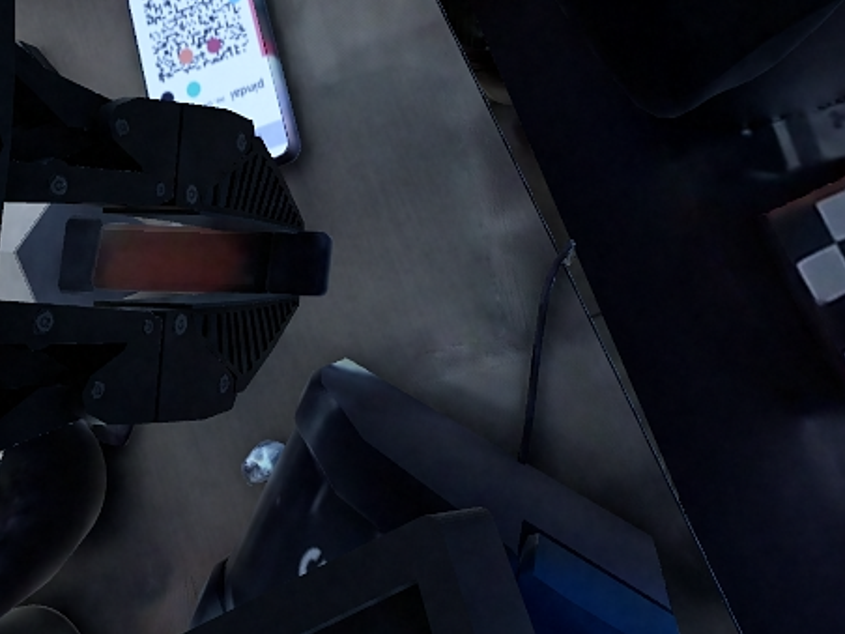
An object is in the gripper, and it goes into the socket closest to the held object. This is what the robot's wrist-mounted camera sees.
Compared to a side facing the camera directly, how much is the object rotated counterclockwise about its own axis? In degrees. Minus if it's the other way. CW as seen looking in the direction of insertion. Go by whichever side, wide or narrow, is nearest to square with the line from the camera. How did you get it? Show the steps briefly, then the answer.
Across its leading end, its midline runs from [94, 288] to [107, 225]
Square to the camera, that would run from [97, 288] to [104, 224]
So it's rolled about 8° clockwise
Answer: -8

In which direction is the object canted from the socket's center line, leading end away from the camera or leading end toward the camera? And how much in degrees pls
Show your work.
Leading end at [100, 256]
50 mm back along its center line: [239, 261]
If it were straight, that would be at [229, 262]
The difference has a component of 10.6 px away from the camera
At about 1.74 px/mm, that's 10.6 / 1.74 = 6.1 mm
Its rear end leans asin(6.1 / 50) = 7° that way, so its leading end points toward the camera
Answer: toward, 7 degrees

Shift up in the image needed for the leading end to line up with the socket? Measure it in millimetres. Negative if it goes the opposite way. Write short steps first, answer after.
Leading end at [100, 256], socket at [81, 255]
Gap along the axis ≈ 7.7 mm
Pushed straight in, it lands at [82, 255]
Its miss has a component of 0.1 px down in the image
Scale that way ≈ 2.84 px/mm
Offset = 0.1 / 2.84 = 0.0 mm
Answer: 0.0

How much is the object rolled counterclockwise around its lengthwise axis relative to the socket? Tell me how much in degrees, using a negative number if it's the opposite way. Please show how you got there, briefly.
Across its leading end, its midline runs from [94, 288] to [107, 225]
Matched to the socket, that would run from [97, 288] to [104, 224]
So it's rolled about 7° clockwise
Answer: -7

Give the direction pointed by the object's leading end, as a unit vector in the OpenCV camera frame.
[-1.00, -0.03, 0.05]

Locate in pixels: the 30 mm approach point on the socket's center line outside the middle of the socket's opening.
[156, 258]

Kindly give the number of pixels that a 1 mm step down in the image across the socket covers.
2.8

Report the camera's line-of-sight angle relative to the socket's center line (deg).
45 degrees

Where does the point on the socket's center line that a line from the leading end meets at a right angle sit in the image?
[100, 256]

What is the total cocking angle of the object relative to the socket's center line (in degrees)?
7 degrees
